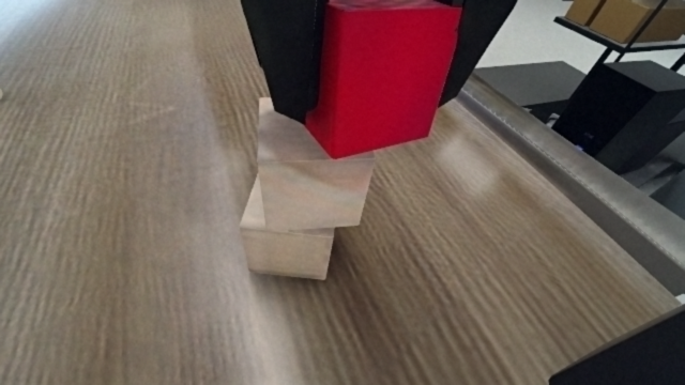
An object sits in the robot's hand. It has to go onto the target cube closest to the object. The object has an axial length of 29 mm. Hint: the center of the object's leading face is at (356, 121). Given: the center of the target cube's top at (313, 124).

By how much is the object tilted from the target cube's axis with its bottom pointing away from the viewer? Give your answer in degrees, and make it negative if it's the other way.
-7
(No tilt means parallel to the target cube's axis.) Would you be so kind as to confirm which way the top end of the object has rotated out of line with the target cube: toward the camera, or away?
Away
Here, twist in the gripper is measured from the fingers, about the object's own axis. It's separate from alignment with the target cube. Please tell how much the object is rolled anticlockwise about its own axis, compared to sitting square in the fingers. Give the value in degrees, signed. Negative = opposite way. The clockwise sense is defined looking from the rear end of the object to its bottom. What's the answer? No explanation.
10
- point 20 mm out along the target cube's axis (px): (316, 51)
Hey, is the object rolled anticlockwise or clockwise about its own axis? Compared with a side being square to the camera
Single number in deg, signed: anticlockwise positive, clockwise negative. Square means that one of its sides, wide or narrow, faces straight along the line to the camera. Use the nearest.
33
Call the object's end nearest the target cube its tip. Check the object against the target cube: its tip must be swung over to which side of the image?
Left
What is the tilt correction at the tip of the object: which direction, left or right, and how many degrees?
Left, 3°
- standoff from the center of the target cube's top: 2.9 mm
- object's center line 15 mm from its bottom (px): (361, 64)
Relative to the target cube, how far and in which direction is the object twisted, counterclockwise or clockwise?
It's twisted 18° counterclockwise.
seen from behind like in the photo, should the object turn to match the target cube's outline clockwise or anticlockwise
clockwise
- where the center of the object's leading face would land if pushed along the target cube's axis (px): (354, 129)
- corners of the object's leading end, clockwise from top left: (288, 107), (372, 93), (430, 136), (332, 160)
